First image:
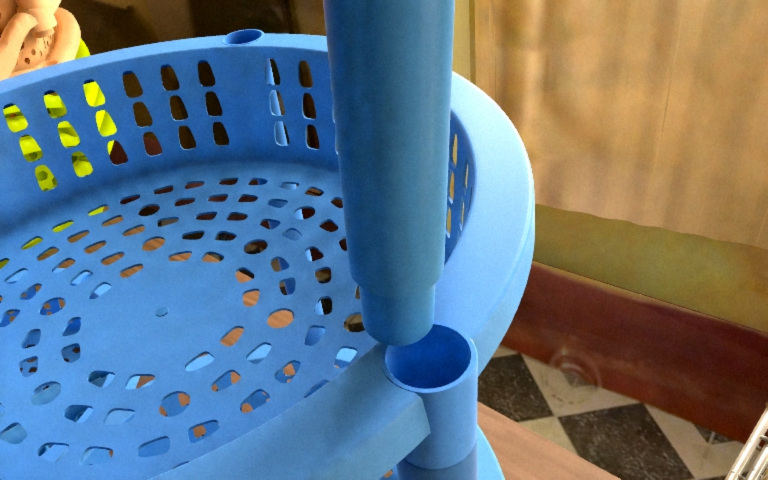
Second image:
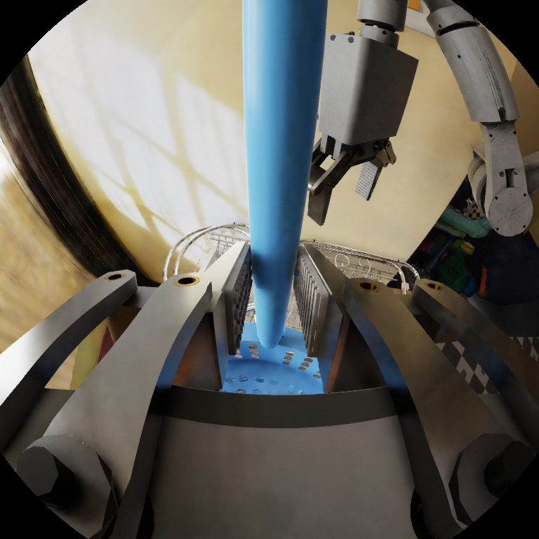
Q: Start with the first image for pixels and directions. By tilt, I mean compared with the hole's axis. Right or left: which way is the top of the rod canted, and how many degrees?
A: Right, 4 degrees
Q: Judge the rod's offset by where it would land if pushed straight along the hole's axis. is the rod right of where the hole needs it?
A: no
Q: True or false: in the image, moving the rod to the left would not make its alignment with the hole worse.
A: False
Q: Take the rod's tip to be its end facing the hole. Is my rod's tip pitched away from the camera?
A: Yes.
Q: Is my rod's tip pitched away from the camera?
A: Yes.
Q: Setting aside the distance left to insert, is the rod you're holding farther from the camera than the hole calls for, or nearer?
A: Farther
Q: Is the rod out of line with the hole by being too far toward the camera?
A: No
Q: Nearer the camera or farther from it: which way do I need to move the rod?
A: Nearer the camera.
